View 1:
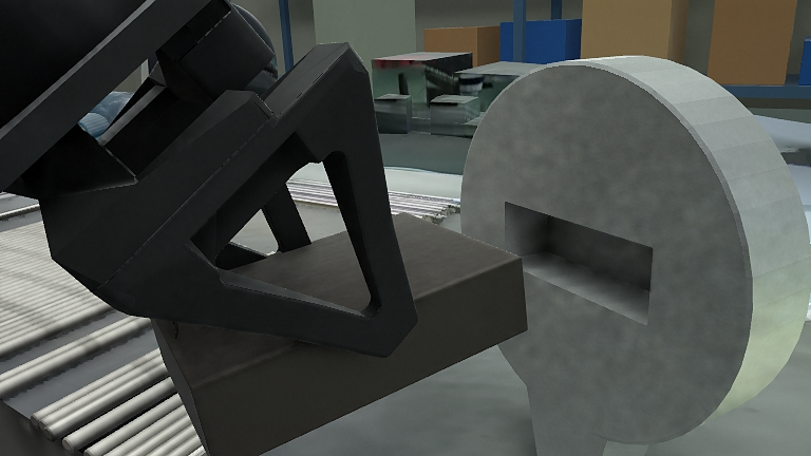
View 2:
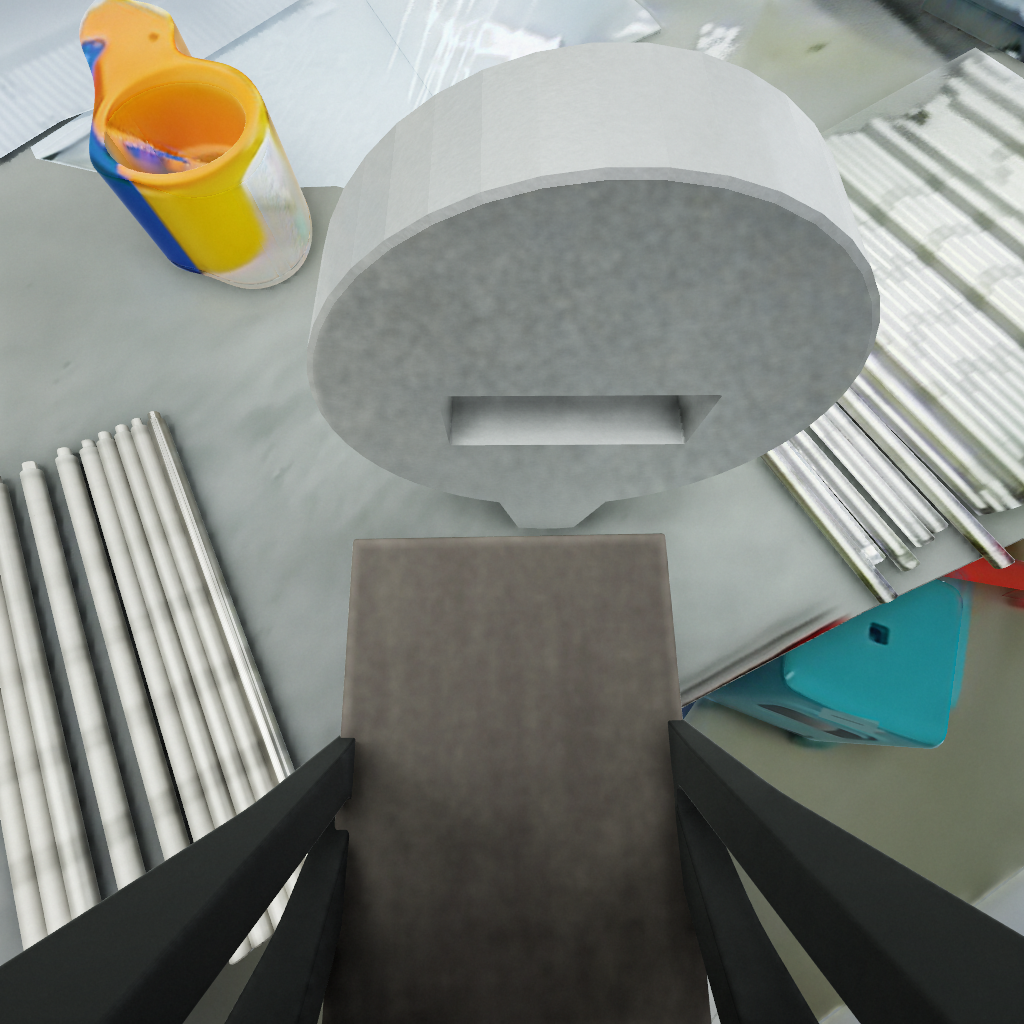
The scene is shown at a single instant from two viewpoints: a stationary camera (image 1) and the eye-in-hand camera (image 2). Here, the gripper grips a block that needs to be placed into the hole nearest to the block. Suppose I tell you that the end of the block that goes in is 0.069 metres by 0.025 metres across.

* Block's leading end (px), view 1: [459, 264]
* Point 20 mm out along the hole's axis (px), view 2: [577, 491]
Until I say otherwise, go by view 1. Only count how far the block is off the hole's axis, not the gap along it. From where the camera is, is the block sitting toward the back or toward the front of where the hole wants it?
back
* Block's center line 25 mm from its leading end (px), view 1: [398, 287]
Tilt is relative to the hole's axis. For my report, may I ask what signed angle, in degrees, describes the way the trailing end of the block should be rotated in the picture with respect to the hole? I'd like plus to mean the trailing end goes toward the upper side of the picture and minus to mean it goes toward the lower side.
+5°
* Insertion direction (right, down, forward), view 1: [0.86, -0.19, 0.47]
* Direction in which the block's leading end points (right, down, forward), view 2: [-0.02, -0.97, 0.23]
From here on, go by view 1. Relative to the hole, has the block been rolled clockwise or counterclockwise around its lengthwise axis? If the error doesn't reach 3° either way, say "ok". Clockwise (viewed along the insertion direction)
ok
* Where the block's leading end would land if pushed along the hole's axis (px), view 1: [534, 244]
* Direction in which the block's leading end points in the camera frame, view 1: [0.85, -0.28, 0.44]
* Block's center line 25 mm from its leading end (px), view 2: [511, 650]
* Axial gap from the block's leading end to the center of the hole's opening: 33.8 mm
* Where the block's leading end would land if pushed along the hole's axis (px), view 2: [508, 423]
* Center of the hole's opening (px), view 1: [567, 256]
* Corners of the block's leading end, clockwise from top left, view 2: [352, 538], [666, 532], [637, 549], [383, 554]
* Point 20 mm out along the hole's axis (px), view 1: [523, 269]
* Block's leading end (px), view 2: [509, 544]
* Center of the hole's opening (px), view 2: [573, 422]
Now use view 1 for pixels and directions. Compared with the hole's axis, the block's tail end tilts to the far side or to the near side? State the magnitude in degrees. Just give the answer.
2° to the far side
